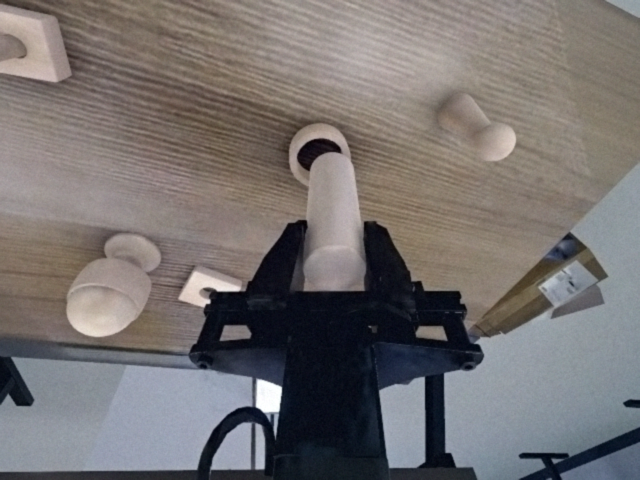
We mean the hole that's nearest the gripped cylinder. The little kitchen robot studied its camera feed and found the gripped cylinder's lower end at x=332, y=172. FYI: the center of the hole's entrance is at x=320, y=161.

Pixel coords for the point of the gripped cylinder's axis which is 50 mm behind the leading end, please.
x=333, y=217

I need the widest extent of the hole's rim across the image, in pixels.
48 px

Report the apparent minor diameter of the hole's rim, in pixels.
44 px

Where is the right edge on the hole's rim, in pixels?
x=343, y=156

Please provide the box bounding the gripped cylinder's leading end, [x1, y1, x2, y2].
[310, 152, 353, 191]

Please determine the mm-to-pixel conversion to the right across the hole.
1.5

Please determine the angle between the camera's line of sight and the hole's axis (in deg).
26 deg

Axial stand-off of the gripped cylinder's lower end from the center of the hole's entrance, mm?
3.7 mm

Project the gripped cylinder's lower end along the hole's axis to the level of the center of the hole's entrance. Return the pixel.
x=331, y=169

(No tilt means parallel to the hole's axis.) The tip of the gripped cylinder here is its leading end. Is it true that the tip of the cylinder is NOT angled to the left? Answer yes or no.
yes

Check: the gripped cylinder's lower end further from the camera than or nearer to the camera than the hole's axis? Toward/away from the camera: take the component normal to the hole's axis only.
Further

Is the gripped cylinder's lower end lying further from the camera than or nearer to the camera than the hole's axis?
Further
